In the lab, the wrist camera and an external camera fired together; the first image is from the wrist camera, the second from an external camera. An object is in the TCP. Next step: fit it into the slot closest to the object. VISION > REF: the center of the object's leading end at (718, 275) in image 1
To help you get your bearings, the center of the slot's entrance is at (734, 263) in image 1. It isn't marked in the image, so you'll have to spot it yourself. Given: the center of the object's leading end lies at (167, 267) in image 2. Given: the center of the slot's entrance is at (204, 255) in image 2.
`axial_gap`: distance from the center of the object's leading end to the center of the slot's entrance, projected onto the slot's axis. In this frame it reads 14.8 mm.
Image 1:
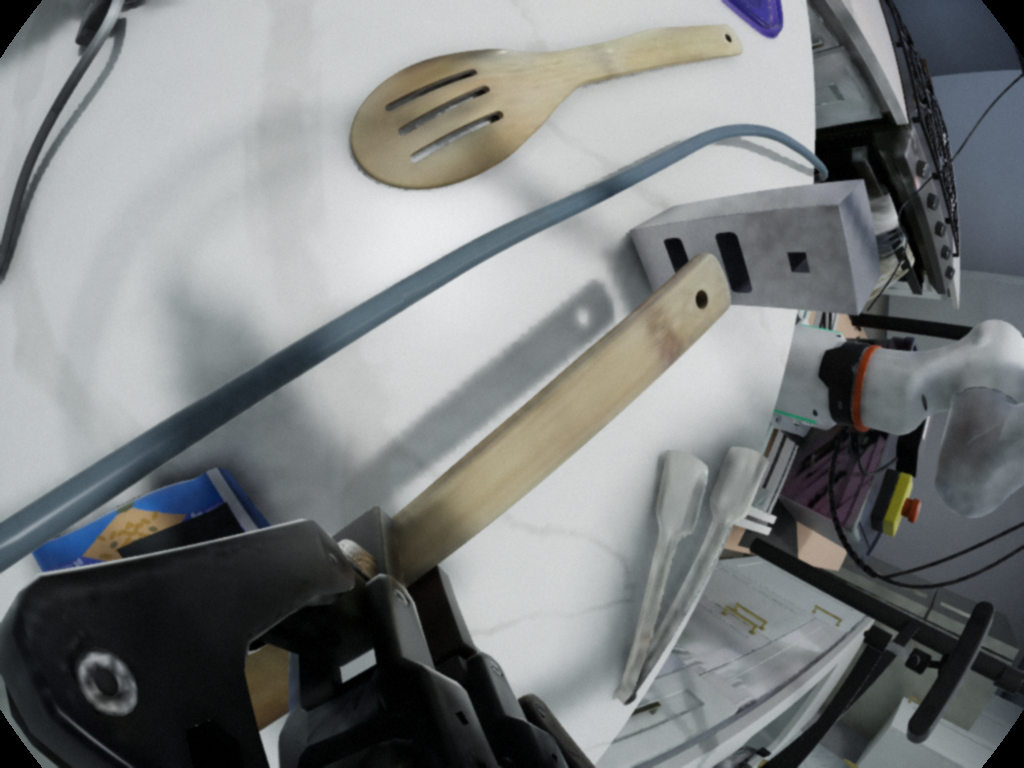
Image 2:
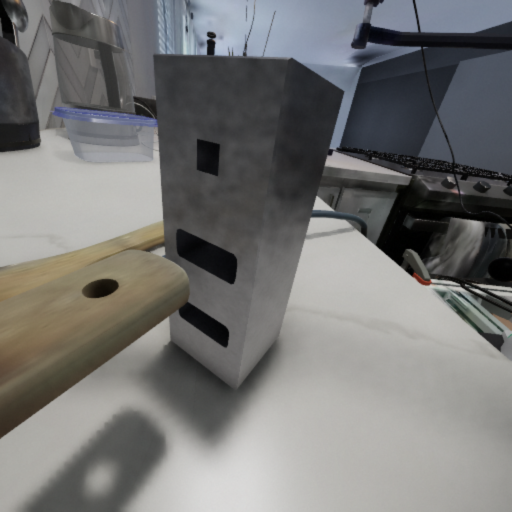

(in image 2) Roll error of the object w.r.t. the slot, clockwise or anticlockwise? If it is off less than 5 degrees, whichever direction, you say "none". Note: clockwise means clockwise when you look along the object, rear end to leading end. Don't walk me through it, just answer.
none
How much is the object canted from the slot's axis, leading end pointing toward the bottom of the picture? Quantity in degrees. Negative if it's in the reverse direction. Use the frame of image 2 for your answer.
-3
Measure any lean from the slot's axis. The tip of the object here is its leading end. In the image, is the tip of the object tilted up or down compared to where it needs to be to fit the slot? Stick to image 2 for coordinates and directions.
up
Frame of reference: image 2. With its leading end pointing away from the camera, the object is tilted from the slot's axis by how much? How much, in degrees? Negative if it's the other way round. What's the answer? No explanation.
+3
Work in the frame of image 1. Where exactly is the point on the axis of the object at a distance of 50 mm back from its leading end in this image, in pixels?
(644, 344)
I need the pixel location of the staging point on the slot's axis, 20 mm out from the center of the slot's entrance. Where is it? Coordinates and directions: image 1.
(710, 282)
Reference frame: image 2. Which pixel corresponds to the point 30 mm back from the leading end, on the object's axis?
(52, 330)
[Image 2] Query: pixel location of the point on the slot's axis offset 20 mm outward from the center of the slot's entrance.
(154, 279)
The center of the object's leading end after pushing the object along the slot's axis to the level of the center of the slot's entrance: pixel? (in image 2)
(202, 251)
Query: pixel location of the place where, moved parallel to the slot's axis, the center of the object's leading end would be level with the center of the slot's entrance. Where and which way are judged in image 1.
(736, 261)
